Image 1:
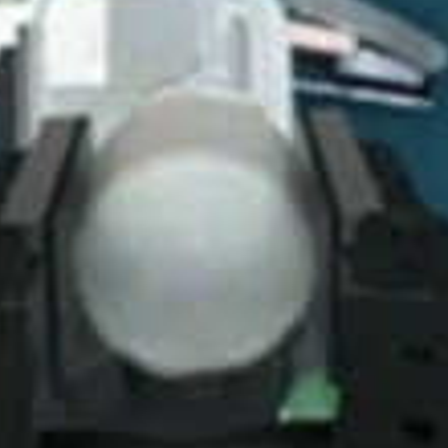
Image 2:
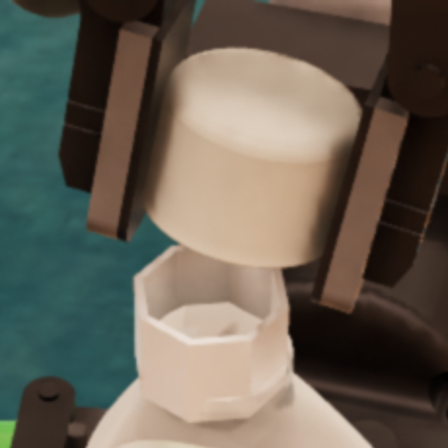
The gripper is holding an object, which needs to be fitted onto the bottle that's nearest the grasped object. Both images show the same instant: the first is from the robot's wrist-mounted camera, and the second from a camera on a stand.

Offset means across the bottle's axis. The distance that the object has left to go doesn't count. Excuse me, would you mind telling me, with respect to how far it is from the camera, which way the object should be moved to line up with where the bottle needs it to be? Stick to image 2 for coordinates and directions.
Farther from the camera

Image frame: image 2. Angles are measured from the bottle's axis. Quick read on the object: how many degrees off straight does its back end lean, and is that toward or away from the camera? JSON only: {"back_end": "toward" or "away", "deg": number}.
{"back_end": "away", "deg": 8}

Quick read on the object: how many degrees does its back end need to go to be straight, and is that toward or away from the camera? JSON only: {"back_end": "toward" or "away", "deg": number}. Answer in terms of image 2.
{"back_end": "toward", "deg": 8}

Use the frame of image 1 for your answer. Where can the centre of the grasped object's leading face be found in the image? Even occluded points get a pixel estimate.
(195, 198)

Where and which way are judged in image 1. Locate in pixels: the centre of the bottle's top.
(209, 169)

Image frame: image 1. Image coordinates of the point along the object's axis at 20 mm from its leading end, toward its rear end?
(194, 268)

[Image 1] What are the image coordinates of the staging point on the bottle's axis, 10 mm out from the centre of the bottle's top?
(218, 184)

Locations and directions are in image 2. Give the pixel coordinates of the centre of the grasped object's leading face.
(240, 210)

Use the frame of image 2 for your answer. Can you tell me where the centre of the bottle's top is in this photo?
(211, 291)

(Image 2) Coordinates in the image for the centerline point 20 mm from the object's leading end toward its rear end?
(267, 102)

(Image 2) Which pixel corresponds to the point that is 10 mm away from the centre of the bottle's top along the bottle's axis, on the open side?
(212, 245)

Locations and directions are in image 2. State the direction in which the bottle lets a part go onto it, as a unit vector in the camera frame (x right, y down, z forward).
[-0.03, 0.69, 0.72]

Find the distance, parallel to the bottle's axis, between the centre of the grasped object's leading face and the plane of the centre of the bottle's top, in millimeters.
19 mm

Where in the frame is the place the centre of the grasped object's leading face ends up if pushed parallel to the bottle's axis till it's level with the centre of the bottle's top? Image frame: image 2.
(238, 298)

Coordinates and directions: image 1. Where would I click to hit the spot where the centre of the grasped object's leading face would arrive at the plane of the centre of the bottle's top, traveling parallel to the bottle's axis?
(181, 170)

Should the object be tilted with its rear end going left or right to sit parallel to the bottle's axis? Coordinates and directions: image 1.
right

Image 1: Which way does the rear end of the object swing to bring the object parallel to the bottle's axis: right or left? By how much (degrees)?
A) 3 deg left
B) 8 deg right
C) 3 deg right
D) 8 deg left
B
